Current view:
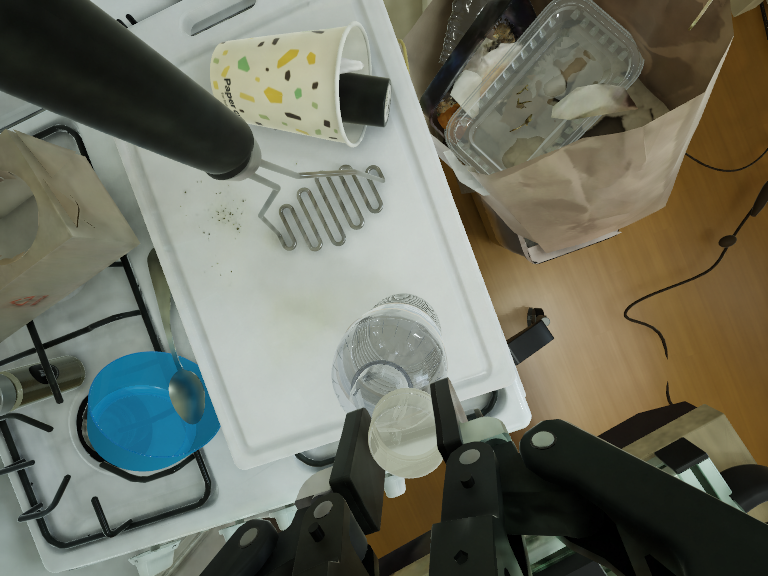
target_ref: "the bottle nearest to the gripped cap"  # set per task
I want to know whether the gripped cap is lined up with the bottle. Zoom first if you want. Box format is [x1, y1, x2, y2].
[330, 350, 510, 530]
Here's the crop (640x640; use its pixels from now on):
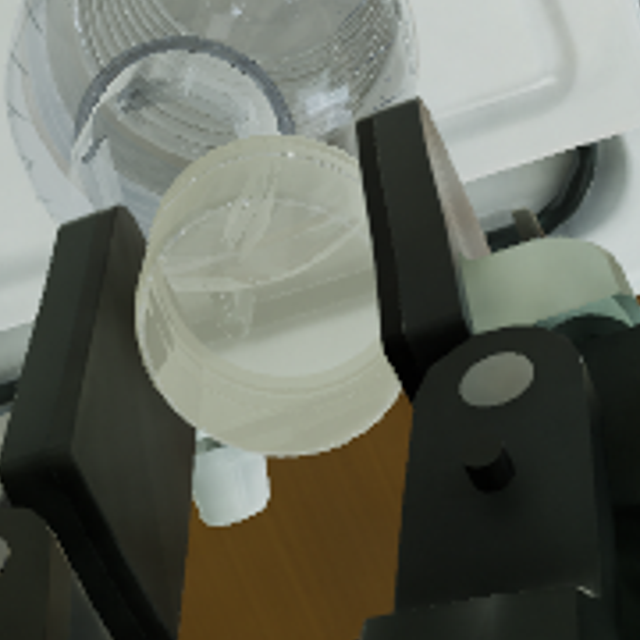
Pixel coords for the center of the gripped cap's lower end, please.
(281, 262)
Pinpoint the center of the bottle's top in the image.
(173, 177)
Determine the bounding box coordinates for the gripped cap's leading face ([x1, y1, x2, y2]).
[148, 133, 417, 388]
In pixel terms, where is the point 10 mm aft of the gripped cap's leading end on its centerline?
(275, 312)
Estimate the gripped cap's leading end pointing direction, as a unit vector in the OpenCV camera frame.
[0.12, -0.12, 0.99]
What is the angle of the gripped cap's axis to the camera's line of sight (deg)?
27°
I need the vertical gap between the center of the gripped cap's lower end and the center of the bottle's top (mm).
20.4 mm
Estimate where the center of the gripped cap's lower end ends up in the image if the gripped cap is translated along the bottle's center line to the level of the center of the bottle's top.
(288, 192)
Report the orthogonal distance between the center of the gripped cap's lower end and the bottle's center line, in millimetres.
13.8 mm
